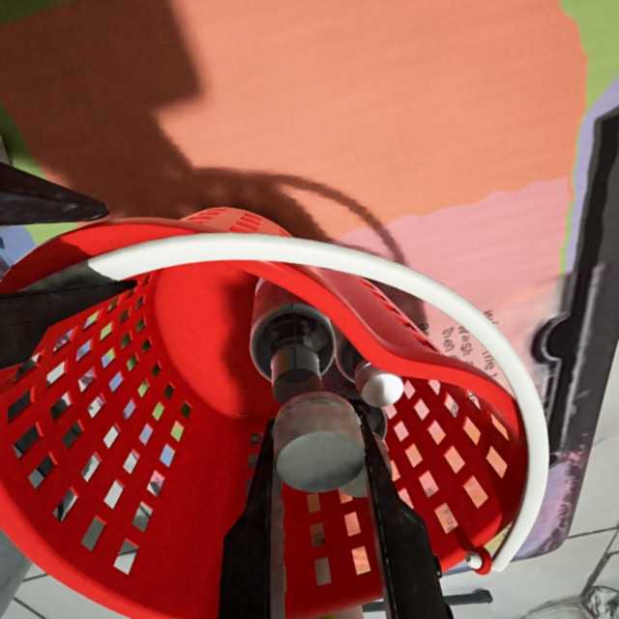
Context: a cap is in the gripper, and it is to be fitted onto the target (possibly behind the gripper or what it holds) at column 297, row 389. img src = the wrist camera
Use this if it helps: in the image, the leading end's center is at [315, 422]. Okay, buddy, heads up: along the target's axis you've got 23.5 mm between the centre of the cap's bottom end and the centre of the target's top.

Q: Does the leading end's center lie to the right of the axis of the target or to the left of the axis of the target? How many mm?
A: 5.2 mm right

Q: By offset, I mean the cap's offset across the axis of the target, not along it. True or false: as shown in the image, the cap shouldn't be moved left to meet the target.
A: False

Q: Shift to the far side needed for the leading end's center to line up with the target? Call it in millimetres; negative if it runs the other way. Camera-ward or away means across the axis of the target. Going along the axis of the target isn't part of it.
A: 4.9

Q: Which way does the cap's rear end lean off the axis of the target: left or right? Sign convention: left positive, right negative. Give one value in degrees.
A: 0.6

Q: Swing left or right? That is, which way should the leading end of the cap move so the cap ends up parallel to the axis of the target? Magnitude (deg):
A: 0.6 degrees left

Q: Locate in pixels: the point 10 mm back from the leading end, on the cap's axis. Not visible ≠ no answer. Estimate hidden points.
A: [318, 446]

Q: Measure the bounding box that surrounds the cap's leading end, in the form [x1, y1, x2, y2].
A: [274, 390, 356, 450]

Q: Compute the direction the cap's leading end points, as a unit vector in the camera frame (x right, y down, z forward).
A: [-0.08, -0.46, 0.89]

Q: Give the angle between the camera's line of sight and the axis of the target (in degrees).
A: 40.4

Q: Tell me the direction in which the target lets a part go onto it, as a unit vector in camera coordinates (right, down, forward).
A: [-0.09, -0.45, 0.89]

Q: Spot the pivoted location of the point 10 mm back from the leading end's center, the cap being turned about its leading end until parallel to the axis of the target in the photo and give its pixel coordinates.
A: [319, 446]

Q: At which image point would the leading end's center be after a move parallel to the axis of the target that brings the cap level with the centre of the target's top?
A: [309, 378]

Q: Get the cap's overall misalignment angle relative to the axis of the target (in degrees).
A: 0.7
